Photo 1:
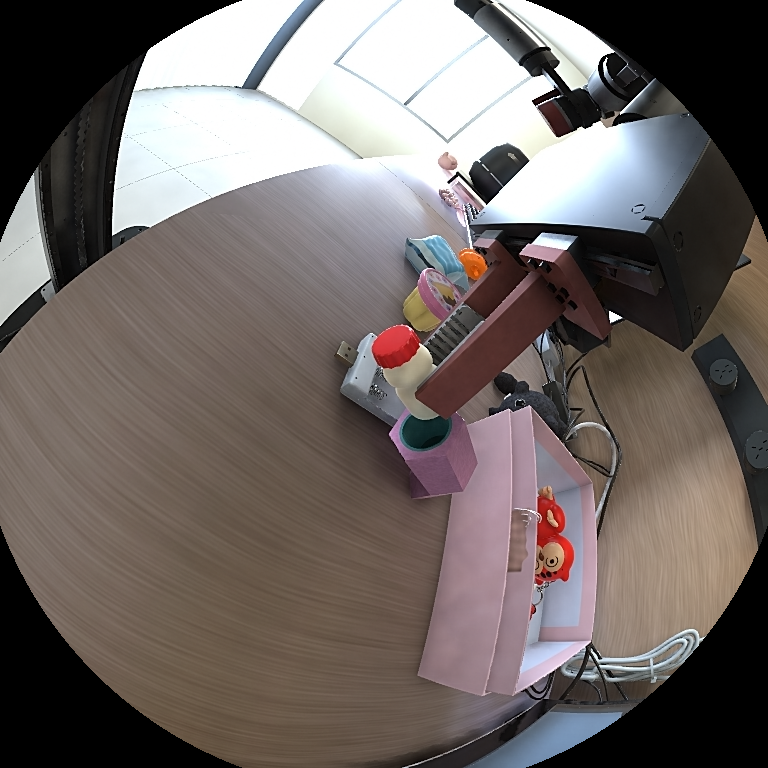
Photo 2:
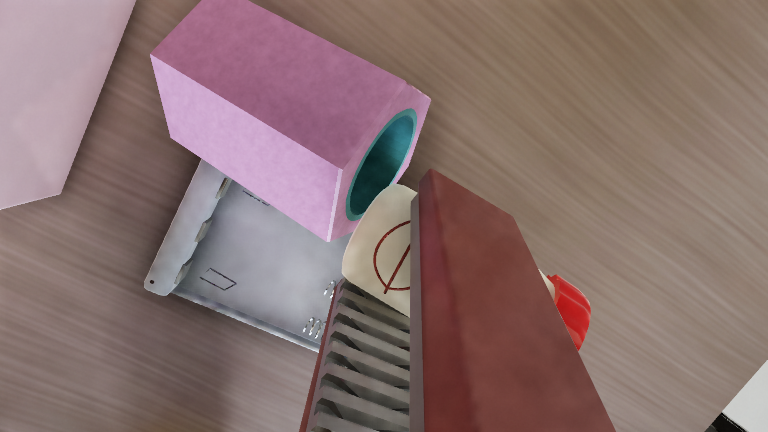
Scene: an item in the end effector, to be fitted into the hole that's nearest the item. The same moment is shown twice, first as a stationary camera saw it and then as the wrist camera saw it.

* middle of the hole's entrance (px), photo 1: (425, 427)
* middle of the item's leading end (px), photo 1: (430, 402)
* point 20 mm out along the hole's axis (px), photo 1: (412, 403)
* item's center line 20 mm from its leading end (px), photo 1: (415, 377)
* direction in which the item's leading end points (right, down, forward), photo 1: [0.48, 0.63, 0.62]
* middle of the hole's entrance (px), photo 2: (383, 167)
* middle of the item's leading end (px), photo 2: (366, 226)
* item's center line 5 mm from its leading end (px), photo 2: (386, 238)
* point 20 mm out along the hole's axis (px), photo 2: (464, 214)
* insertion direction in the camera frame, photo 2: [-0.83, -0.51, 0.23]
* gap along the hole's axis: 3.9 mm
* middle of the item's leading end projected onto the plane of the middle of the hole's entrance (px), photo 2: (351, 217)
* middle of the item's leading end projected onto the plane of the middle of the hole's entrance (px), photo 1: (433, 407)
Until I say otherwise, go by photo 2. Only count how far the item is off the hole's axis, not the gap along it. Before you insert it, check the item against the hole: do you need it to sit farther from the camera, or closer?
Farther
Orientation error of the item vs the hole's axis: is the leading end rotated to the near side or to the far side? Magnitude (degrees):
5° to the near side
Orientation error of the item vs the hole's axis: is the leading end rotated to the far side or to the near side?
near side
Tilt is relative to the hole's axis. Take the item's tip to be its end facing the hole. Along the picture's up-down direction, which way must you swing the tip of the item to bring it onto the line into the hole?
Upward
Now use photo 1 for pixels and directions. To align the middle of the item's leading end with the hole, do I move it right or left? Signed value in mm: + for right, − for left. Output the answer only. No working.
-8.2
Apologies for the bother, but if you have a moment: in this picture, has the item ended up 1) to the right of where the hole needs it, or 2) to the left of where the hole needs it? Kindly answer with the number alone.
1
